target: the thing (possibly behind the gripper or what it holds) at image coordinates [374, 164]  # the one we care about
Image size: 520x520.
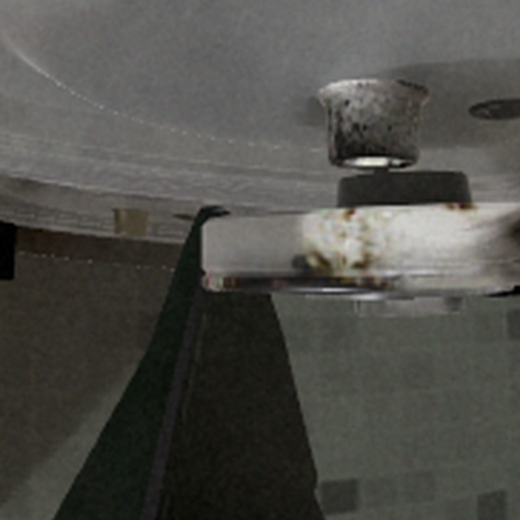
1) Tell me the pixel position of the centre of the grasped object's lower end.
[402, 179]

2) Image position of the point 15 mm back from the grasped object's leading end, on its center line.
[406, 266]

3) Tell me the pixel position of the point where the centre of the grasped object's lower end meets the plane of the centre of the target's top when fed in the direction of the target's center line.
[402, 166]

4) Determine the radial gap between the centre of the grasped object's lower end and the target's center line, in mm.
5.7
